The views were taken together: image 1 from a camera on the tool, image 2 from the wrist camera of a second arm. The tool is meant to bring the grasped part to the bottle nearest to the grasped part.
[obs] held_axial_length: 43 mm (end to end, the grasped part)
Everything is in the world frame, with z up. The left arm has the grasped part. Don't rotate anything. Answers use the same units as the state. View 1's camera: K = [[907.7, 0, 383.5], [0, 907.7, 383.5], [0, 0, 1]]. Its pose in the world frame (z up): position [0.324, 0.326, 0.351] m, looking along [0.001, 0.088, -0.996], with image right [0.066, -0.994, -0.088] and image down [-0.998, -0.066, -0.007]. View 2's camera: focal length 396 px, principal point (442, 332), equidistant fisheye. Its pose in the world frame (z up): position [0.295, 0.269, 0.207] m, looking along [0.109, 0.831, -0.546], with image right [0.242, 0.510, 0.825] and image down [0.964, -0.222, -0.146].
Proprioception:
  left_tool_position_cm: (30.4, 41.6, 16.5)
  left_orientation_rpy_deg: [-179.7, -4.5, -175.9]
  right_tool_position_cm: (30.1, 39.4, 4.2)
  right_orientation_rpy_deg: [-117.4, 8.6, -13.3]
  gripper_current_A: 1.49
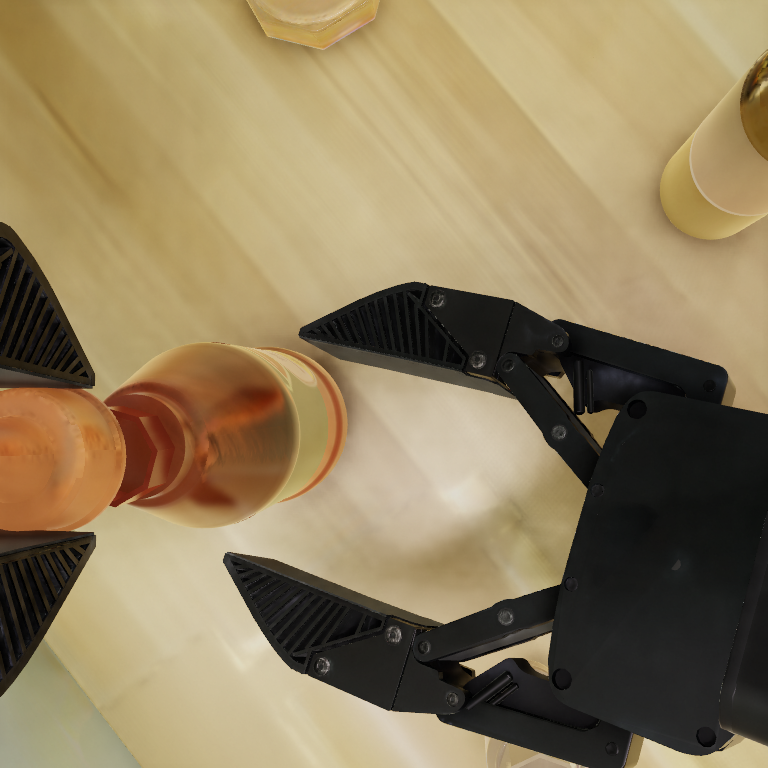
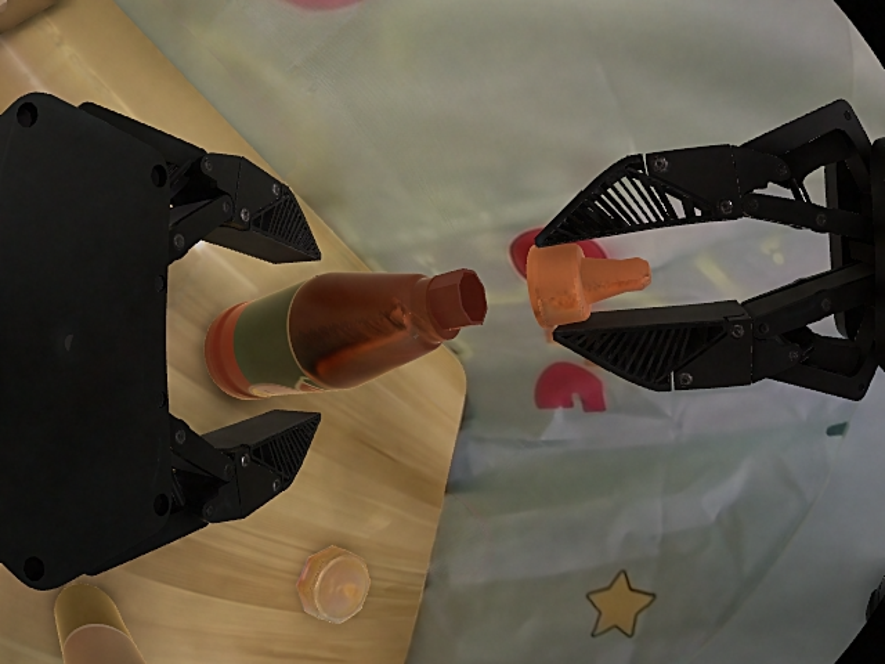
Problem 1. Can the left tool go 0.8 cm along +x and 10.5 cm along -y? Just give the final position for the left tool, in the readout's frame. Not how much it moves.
(31.2, 31.1, 16.5)
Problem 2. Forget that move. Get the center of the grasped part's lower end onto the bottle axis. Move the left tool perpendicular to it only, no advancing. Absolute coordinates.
(30.2, 41.6, 16.5)
